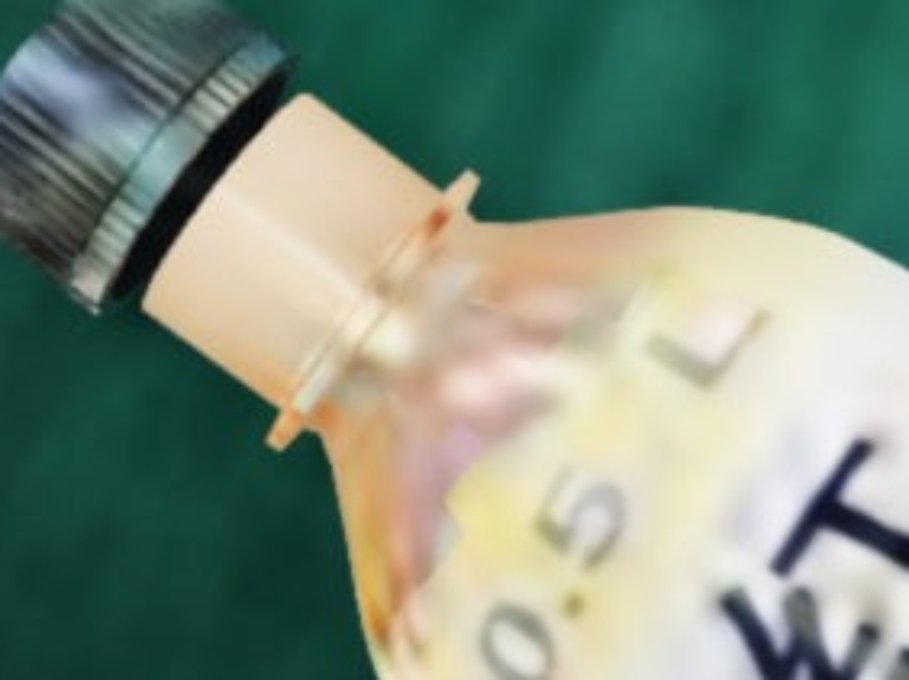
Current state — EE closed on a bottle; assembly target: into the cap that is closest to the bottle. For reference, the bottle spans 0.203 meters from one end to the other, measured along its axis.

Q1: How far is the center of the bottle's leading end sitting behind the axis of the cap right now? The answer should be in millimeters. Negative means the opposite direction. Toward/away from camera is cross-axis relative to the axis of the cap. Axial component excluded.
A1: 0

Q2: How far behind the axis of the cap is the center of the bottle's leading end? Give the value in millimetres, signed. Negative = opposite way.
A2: 0

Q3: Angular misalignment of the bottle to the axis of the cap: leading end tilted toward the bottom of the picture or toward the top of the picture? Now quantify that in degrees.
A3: 0 degrees

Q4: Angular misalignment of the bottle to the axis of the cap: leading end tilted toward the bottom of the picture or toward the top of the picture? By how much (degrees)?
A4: 0 degrees

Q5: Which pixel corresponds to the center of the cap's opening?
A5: (199, 184)

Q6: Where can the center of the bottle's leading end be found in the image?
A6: (225, 201)

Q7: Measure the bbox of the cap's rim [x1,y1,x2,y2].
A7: [110, 67, 283, 299]

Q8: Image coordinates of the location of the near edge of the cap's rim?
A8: (179, 170)

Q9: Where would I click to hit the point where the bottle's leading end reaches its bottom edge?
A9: (144, 311)

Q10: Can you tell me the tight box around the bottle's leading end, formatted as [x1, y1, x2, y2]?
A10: [142, 90, 305, 310]

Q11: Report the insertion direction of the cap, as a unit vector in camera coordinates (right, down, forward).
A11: [-0.81, -0.58, 0.02]

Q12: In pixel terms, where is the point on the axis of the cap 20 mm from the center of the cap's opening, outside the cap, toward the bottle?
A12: (377, 312)

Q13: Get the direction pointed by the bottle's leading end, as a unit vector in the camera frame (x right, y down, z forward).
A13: [-0.81, -0.59, 0.02]

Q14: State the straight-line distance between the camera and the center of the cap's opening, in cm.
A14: 15.0 cm

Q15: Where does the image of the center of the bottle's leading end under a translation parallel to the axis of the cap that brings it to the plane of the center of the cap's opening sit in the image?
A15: (200, 182)
